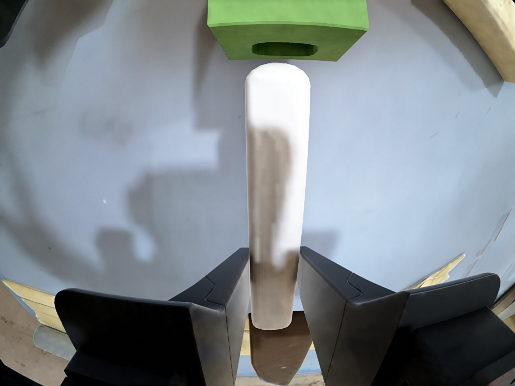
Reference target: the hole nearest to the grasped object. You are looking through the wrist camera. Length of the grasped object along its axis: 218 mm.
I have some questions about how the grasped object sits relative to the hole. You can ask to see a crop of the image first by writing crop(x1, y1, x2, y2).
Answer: crop(100, 0, 420, 320)
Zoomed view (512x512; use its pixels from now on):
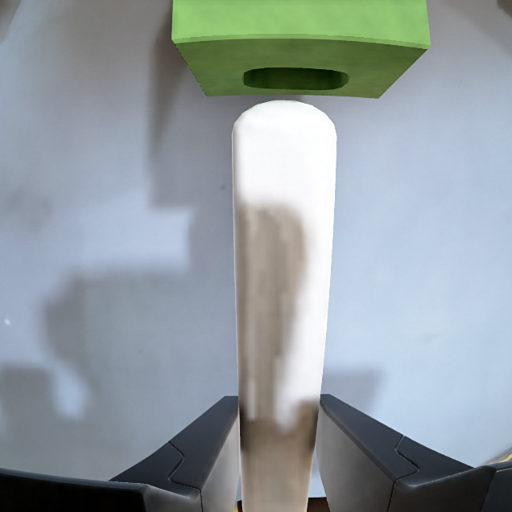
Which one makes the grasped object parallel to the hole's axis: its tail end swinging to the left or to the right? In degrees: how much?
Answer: right, 1°
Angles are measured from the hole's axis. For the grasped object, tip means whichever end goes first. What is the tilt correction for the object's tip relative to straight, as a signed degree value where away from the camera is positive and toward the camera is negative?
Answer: +11°
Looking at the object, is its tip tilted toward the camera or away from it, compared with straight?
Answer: toward
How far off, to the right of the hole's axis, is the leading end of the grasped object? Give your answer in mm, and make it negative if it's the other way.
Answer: -2.3
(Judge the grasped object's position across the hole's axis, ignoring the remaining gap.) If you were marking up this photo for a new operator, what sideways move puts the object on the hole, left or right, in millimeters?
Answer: Right, 2.3 mm
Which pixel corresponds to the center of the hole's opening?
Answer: (295, 79)
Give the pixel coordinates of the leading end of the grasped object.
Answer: (284, 100)
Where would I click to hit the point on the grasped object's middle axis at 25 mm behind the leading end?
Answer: (282, 225)
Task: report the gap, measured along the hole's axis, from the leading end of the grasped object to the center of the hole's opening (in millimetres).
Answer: 4.6 mm
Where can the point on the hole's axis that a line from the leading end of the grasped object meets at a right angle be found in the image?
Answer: (296, 101)
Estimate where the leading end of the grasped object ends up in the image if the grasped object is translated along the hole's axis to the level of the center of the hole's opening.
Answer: (283, 78)
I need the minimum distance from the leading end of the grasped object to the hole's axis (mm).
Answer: 2.4 mm
